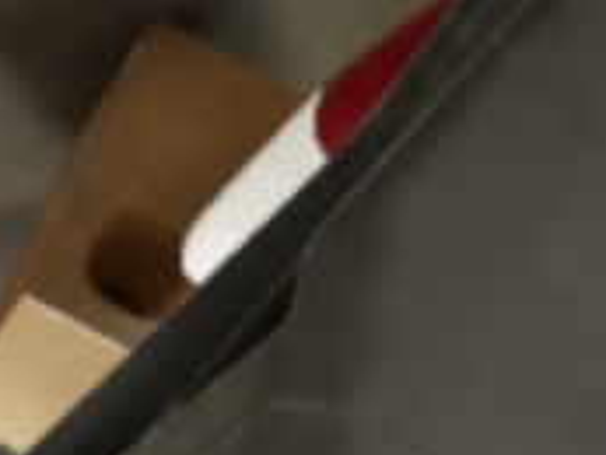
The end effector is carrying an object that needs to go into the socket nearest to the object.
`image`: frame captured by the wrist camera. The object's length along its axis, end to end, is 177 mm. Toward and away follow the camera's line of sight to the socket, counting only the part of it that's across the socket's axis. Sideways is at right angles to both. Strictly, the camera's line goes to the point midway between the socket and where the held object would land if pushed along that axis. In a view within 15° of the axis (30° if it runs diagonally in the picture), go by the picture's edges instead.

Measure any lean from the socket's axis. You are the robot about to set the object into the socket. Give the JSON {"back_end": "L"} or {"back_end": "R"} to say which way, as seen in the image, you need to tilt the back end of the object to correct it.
{"back_end": "L"}

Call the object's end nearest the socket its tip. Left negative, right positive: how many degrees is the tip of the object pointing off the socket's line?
-9°

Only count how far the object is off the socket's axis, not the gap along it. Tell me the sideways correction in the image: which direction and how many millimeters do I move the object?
Left, 5.3 mm
